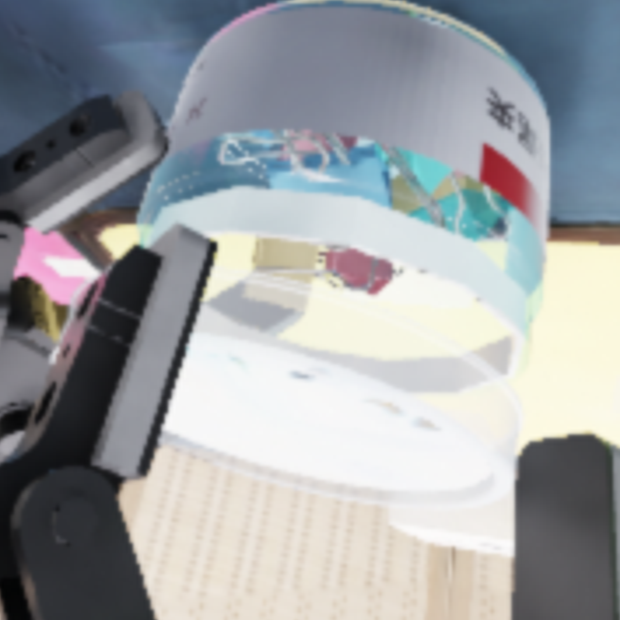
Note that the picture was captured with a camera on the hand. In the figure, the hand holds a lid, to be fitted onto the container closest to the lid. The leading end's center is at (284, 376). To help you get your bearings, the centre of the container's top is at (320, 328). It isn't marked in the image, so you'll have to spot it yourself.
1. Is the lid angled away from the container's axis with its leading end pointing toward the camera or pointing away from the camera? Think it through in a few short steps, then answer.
If it were straight, the lid would be seen about 74° from end-on
It's seen about 72° from end-on
Its back end leans 74 - 72 = 2° toward the camera, so its leading end points away from the camera
So: away
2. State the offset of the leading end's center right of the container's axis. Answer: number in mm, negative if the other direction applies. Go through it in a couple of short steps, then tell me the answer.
Leading end at (284, 376), container at (320, 328)
Gap along the axis ≈ 14.9 mm
Pushed straight on, it lands at (297, 316)
Its miss has a component of 24.8 px left
Scale that way ≈ 4.16 px/mm
Offset = 24.8 / 4.16 = 6.0 mm
So: -6.0
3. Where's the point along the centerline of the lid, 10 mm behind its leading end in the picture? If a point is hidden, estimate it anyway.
(274, 419)
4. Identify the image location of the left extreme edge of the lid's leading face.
(74, 321)
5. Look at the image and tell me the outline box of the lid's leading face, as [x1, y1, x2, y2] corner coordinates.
[71, 263, 522, 454]
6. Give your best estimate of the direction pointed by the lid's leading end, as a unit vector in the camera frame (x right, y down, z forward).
[0.26, -0.81, 0.52]
